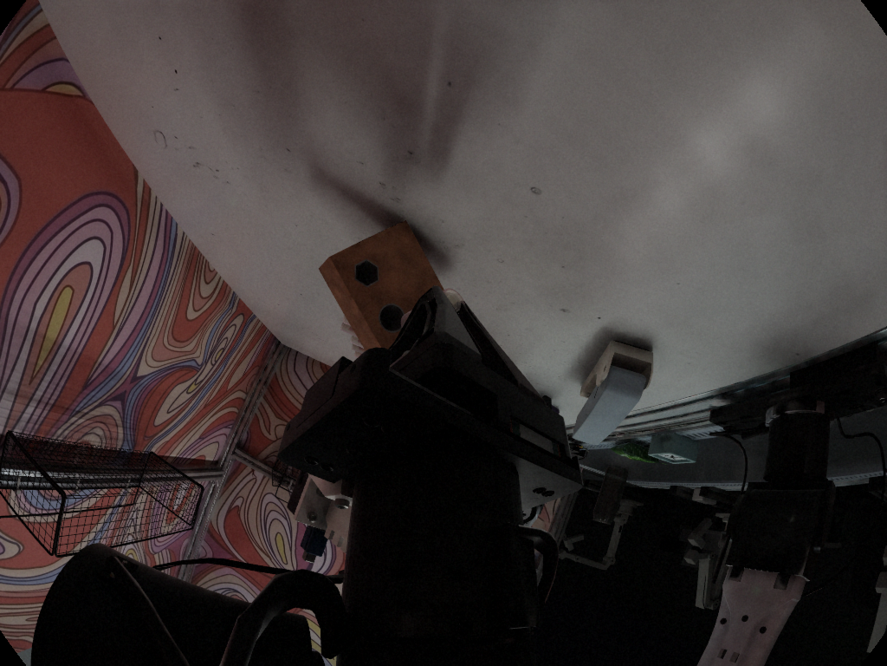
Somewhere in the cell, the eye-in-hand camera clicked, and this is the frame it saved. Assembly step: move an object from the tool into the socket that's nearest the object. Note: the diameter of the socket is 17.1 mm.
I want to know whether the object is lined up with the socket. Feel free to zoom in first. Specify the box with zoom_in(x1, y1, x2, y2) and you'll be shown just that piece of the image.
zoom_in(360, 280, 480, 400)
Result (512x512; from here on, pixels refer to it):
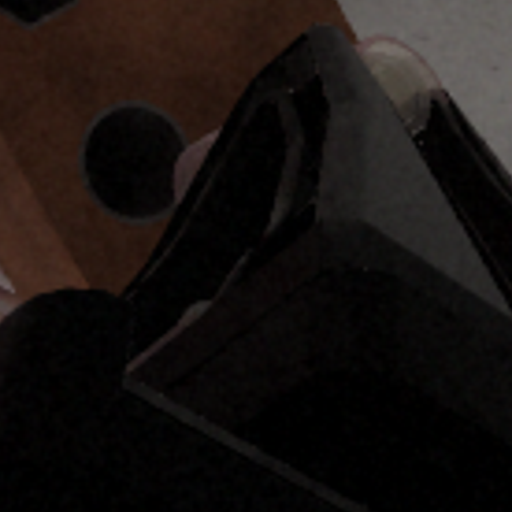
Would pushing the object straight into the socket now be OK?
No. Swing the object's rear end 9 degrees down in the image and 13 degrees closer to the camera, pivoting on its leading end. Shift the object 7.8 mm up in the image and 4.7 mm farther from the camera. Then push it straight in.
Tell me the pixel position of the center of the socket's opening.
[136, 162]
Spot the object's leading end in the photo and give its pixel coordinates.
[219, 194]
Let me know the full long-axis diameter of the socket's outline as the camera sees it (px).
112 px
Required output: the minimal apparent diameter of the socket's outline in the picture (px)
100 px
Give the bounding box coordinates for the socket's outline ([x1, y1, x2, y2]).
[84, 106, 186, 218]
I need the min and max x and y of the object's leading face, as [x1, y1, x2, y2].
[172, 141, 265, 249]
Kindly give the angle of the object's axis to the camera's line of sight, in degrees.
42 degrees
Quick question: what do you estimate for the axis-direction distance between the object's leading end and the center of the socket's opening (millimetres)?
31.0 mm
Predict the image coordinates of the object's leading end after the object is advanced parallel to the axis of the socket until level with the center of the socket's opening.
[124, 219]
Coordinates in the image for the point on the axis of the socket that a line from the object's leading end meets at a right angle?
[232, 130]
